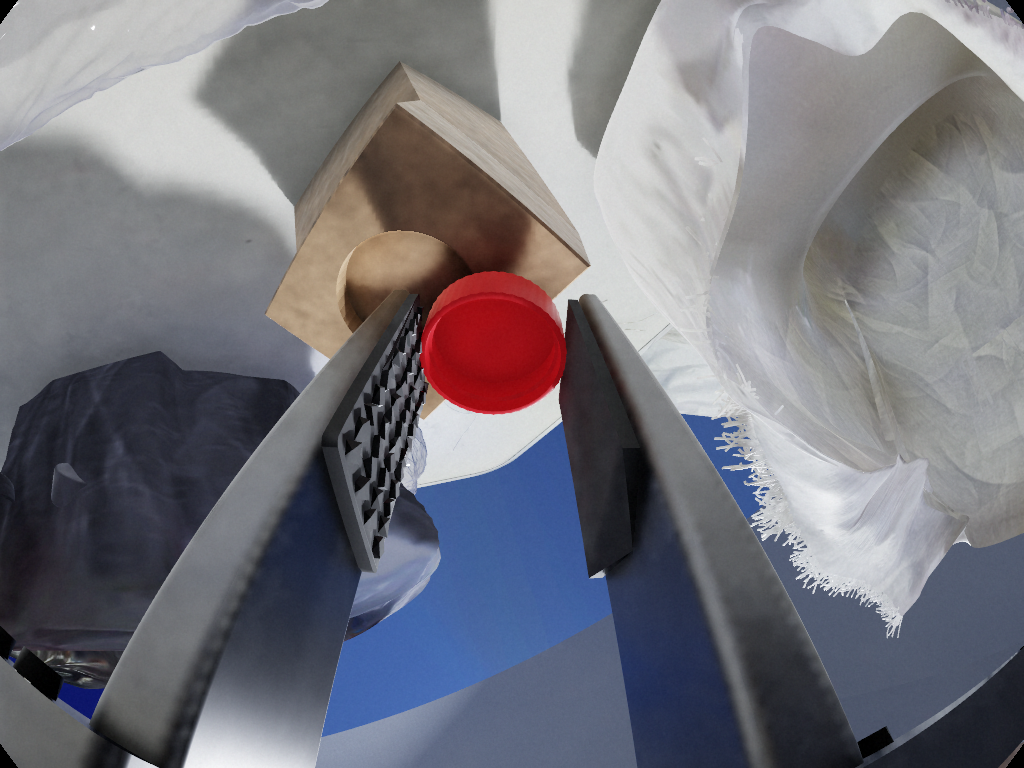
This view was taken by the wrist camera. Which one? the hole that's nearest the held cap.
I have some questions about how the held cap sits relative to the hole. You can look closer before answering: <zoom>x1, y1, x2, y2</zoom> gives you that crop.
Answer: <zoom>210, 120, 690, 600</zoom>
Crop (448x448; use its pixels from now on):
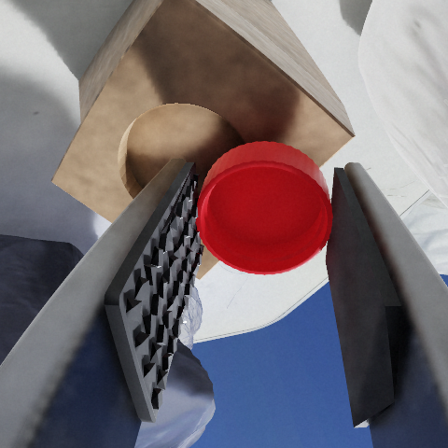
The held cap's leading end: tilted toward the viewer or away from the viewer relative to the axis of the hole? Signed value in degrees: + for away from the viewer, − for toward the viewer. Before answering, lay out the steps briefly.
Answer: If it were straight, the held cap would be seen about 32° from end-on
It's seen about 31° from end-on
Its rear end leans 32 - 31 = 1° toward the viewer, so its leading end points away from the viewer
Answer: 1
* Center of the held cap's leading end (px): (265, 197)
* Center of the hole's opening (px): (182, 169)
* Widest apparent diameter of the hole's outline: 137 px
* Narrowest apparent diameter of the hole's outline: 119 px
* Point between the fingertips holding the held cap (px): (264, 213)
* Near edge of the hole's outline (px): (197, 105)
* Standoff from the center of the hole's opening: 6.9 mm
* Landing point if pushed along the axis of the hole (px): (266, 183)
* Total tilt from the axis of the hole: 1°
